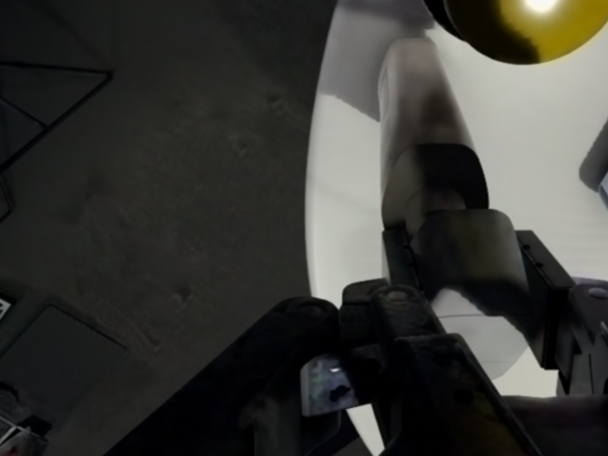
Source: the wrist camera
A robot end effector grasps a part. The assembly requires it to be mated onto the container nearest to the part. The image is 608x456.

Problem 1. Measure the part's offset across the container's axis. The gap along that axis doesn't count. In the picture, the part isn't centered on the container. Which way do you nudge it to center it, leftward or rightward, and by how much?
Leftward, 3.6 mm

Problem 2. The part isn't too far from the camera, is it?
Yes, it is.

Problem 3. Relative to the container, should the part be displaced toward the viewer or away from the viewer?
Toward the viewer

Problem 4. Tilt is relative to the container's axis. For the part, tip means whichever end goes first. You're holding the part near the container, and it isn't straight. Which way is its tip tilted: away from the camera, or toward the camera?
toward

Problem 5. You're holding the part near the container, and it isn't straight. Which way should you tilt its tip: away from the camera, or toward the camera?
away
